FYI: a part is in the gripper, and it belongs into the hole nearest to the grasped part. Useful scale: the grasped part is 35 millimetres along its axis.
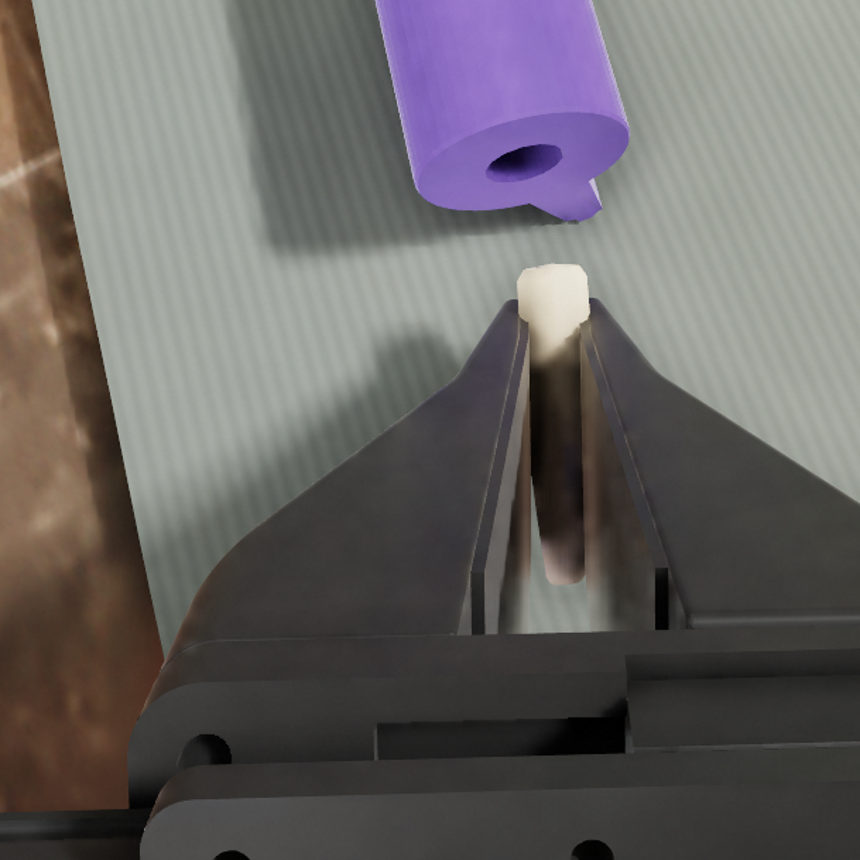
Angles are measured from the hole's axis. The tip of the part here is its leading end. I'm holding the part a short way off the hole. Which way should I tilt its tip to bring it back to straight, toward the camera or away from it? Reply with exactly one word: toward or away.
away
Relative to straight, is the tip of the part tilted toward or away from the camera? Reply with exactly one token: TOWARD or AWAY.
TOWARD
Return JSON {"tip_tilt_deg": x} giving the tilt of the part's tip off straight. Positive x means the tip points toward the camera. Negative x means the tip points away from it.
{"tip_tilt_deg": 16.2}
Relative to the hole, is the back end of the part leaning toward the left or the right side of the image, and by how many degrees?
Toward the left side, 10.6 degrees
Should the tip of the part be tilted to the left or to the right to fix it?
The tip should be tilted to the left.
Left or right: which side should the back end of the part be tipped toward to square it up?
Right
